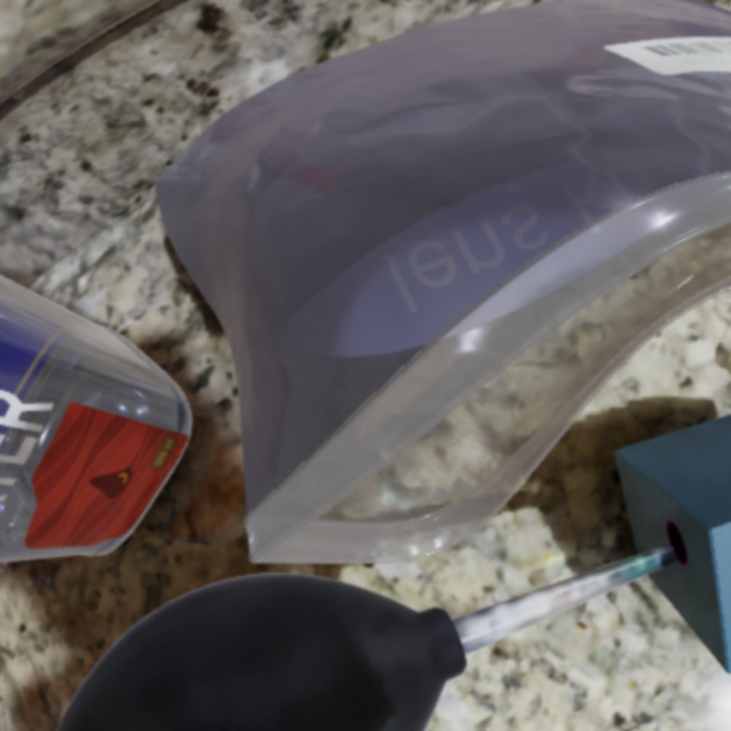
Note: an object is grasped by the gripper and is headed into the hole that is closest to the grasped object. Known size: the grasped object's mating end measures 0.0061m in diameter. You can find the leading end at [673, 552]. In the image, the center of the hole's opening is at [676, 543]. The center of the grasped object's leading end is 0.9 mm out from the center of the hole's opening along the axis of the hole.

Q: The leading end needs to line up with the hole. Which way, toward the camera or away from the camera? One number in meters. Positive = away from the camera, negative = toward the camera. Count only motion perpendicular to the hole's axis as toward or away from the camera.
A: -0.002
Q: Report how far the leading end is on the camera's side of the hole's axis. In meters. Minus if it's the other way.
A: -0.002
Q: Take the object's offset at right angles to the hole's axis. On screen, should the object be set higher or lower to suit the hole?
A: higher
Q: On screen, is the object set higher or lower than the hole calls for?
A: lower
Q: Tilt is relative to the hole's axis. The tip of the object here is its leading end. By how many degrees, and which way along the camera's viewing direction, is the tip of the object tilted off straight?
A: 15° away from the camera
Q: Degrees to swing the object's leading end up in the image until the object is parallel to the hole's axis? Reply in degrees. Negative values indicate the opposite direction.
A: -2
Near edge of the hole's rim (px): [683, 540]
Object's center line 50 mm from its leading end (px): [476, 630]
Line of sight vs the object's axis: 59°
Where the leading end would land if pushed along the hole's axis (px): [677, 550]
